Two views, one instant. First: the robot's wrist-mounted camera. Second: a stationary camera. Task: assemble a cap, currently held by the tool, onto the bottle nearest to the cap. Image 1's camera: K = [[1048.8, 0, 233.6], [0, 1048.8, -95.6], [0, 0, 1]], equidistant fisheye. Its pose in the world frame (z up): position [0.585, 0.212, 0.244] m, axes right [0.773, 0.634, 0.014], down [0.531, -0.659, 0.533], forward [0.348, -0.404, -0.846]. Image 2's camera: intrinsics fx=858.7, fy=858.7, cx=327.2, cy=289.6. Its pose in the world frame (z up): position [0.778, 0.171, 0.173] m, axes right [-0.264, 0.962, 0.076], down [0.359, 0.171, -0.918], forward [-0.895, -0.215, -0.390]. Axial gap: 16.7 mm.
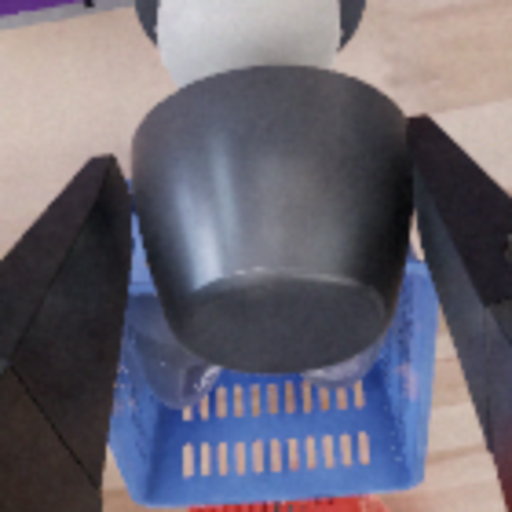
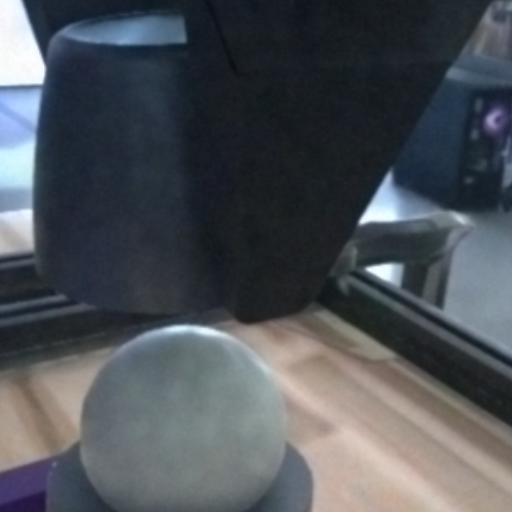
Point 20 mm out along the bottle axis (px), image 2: [187, 216]
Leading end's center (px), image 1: [272, 158]
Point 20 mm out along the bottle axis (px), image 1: [253, 174]
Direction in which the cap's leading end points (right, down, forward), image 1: [-0.03, -0.62, 0.78]
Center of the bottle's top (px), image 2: [186, 336]
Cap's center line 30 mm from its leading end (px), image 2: [174, 34]
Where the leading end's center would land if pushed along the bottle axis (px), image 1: [268, 88]
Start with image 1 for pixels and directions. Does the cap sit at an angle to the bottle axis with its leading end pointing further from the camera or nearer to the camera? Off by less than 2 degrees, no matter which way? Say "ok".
Nearer
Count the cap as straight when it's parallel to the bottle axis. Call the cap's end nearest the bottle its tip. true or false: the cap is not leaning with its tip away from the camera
true
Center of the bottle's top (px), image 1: [250, 89]
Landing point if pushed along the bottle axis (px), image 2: [192, 345]
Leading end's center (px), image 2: [194, 243]
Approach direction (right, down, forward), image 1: [-0.01, -0.53, 0.85]
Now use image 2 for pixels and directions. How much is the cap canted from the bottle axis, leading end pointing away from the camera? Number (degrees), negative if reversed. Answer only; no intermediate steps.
2
